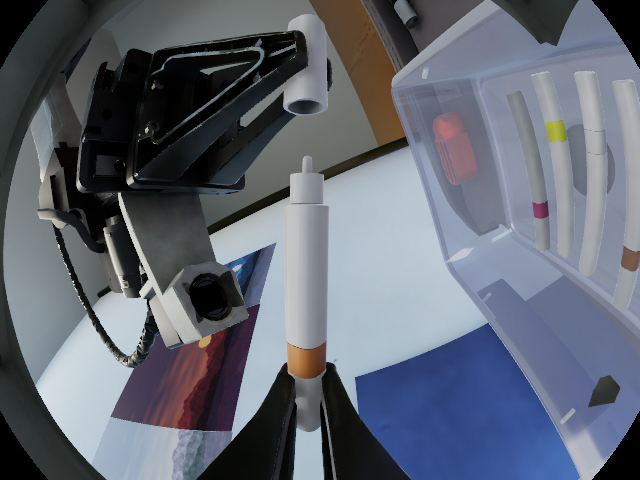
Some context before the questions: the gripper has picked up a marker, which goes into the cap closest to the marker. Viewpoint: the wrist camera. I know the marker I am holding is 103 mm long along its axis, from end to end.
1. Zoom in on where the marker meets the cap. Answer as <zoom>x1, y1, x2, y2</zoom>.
<zoom>220, 70, 440, 290</zoom>
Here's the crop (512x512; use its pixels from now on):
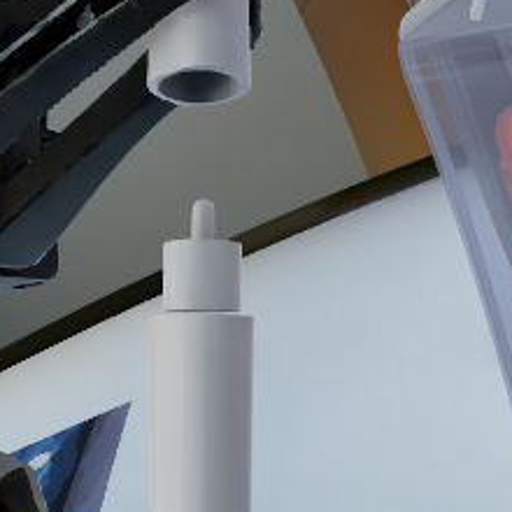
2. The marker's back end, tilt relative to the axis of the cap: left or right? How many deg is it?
left, 1 deg
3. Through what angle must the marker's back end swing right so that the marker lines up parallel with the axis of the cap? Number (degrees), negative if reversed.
1
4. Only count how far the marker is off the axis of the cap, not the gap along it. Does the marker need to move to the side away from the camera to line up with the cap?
No
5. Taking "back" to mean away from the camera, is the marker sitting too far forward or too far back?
too far back
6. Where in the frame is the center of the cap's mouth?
(199, 87)
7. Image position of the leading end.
(203, 199)
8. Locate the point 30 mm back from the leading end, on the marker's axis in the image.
(201, 423)
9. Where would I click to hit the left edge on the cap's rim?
(157, 88)
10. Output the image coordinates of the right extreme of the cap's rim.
(241, 87)
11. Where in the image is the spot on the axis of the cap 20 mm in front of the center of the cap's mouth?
(199, 228)
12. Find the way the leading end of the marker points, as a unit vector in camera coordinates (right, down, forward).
[0.01, -0.99, -0.10]
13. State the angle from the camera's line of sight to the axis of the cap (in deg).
65 deg
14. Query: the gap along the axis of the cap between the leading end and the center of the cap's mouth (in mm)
15 mm
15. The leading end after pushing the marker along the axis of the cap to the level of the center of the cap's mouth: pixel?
(203, 94)
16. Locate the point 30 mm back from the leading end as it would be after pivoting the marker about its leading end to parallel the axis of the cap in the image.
(205, 423)
